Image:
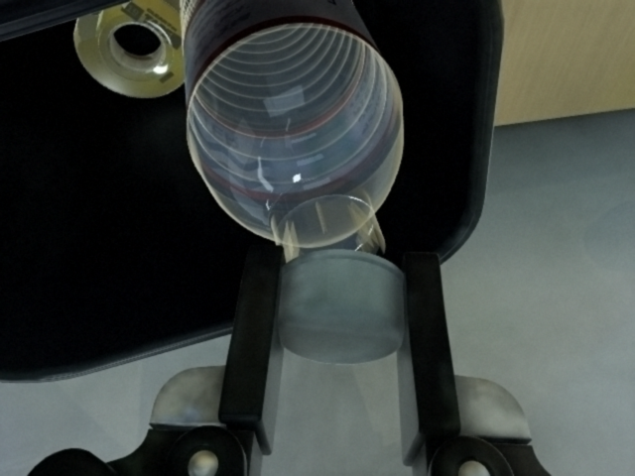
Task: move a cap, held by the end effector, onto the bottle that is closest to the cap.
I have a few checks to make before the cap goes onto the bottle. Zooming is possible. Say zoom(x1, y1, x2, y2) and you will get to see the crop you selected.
zoom(220, 150, 460, 390)
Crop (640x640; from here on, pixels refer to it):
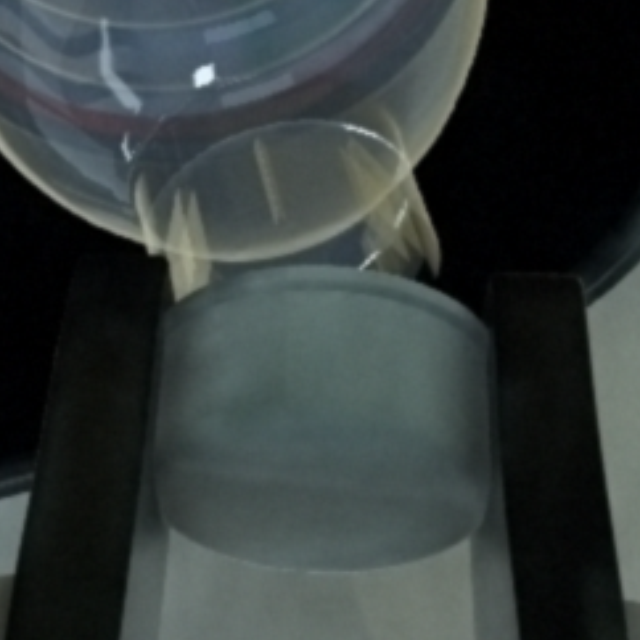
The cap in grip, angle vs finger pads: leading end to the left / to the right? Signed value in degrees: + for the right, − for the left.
0
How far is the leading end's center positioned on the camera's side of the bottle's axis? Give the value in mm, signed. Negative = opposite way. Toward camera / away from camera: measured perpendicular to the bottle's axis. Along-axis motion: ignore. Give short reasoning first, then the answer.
Leading end at (321, 369), bottle at (302, 292)
Gap along the axis ≈ 9.4 mm
Pushed straight on, it lands at (296, 280)
Its miss has a component of 13.5 px nearer to the camera
Scale that way ≈ 6.75 px/mm
Offset = 13.5 / 6.75 = 2.0 mm
So: 2.0
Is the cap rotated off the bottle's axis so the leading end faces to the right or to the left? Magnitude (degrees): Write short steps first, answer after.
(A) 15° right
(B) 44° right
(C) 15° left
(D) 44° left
Leading end at (321, 369)
10 mm back along its center line: (318, 479)
If it were straight, that would be at (351, 475)
The difference has a component of 33.7 px to the left
At about 12.93 px/mm, that's 33.7 / 12.93 = 2.6 mm
Its back end leans asin(2.6 / 10) = 15° that way, so its leading end points to the right
So: A
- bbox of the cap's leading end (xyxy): [144, 263, 502, 454]
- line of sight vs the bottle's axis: 54°
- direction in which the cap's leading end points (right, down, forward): [0.06, -0.79, 0.61]
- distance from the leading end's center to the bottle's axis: 2.0 mm
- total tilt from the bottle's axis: 15°
